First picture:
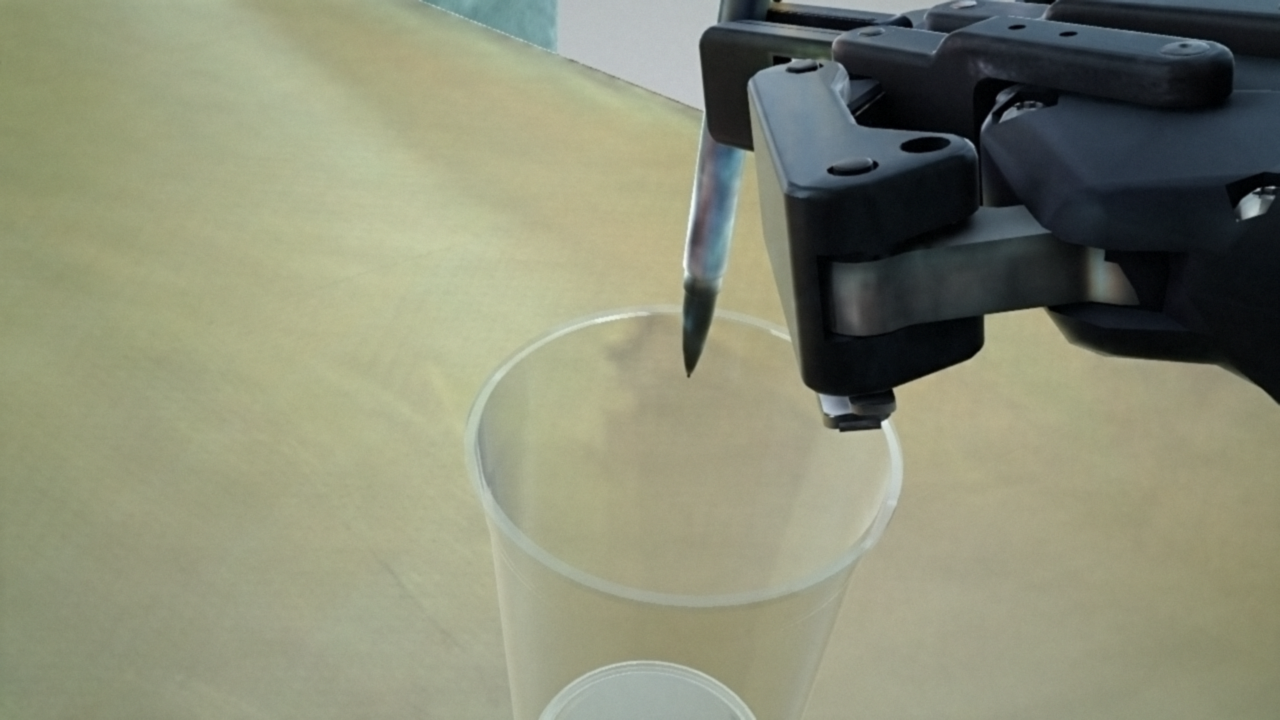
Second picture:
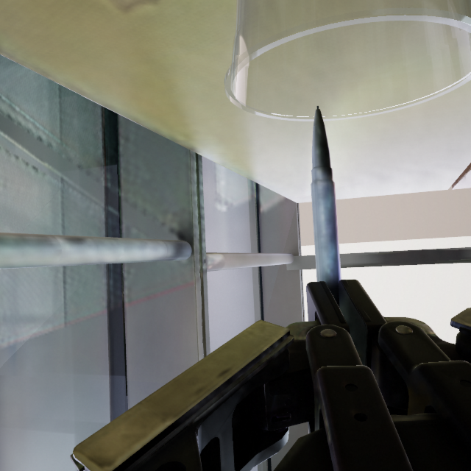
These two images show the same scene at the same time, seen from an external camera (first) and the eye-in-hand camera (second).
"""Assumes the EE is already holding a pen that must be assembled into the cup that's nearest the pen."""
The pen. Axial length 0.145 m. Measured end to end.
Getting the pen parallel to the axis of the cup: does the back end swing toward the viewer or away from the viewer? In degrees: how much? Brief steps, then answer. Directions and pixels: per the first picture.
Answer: If it were straight, the pen would be seen about 49° from end-on
It's seen about 48° from end-on
Its back end leans 49 - 48 = 1° toward the viewer, so its leading end points away from the viewer
Answer: away, 1°
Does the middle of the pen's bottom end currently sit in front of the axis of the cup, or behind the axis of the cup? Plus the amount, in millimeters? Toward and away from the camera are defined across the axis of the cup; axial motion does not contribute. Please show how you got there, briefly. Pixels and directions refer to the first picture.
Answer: The first picture: leading end at (688, 376), cup at (684, 439)
The second picture: leading end at (317, 106), cup at (350, 82)
Let g be the gap along the axis, d the offset away from the first picture's camera, and s the offset to the right in the first picture
s ≈ -0.5 mm
In the first picture it looks 13.5 mm out along the axis: 0.73 g + 0.68 d = 13.5
In the second picture it looks -12.7 mm across the axis (right is positive): -0.85 d - 0.53 s = -12.7
Solving: g = 4.3 mm, d = 15.3 mm
Answer: behind, 15.3 mm
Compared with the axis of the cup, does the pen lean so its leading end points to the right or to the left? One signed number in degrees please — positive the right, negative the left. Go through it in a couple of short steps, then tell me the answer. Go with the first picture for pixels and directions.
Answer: Leading end at (688, 376)
50 mm back along its center line: (718, 186)
If it were straight, that would be at (709, 181)
The difference has a component of 9.5 px to the right
At about 5.2 px/mm, that's 9.5 / 5.2 = 1.8 mm
Its back end leans asin(1.8 / 50) = 2° that way, so its leading end points to the left
Answer: -2
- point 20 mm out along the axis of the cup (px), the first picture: (692, 366)
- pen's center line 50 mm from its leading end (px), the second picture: (325, 234)
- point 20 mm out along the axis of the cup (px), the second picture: (353, 137)
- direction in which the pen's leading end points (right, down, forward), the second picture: [-0.04, -0.99, 0.10]
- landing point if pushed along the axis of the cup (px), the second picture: (316, 95)
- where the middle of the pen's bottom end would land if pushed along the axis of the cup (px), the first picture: (687, 391)
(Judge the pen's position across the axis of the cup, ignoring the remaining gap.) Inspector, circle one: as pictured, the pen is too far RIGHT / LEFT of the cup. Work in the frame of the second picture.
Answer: Left
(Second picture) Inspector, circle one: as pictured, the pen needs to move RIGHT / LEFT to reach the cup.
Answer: Right
